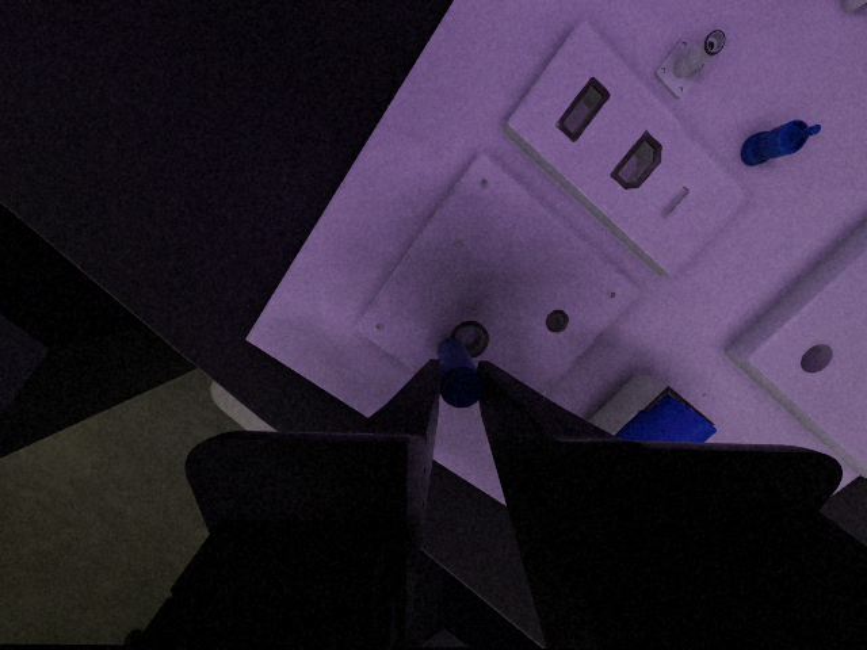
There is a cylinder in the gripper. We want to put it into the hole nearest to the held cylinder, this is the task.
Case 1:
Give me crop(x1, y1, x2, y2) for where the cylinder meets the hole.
crop(380, 310, 520, 450)
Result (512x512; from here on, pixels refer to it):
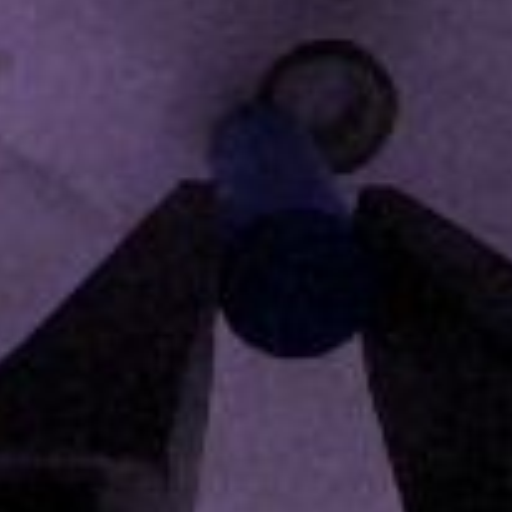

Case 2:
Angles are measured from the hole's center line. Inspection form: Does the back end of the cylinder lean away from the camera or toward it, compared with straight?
The back end leans 4° toward the camera.

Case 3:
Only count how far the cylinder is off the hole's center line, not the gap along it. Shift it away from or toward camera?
Toward

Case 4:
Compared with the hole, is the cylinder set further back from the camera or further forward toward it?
Further back

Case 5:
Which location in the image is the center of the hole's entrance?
(325, 111)

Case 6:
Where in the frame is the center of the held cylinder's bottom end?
(259, 152)

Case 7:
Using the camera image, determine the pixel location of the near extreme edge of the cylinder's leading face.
(241, 102)

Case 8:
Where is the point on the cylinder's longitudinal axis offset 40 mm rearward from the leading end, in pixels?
(285, 248)

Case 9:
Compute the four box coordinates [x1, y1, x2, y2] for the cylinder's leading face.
[205, 99, 312, 203]

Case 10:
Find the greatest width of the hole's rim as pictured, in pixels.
113 px

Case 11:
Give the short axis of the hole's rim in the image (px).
106 px

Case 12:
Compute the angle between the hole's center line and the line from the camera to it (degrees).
19 deg

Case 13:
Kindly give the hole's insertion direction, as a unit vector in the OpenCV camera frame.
[-0.01, -0.24, 0.97]

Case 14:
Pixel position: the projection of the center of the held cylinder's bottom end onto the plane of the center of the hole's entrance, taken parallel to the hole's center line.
(257, 145)
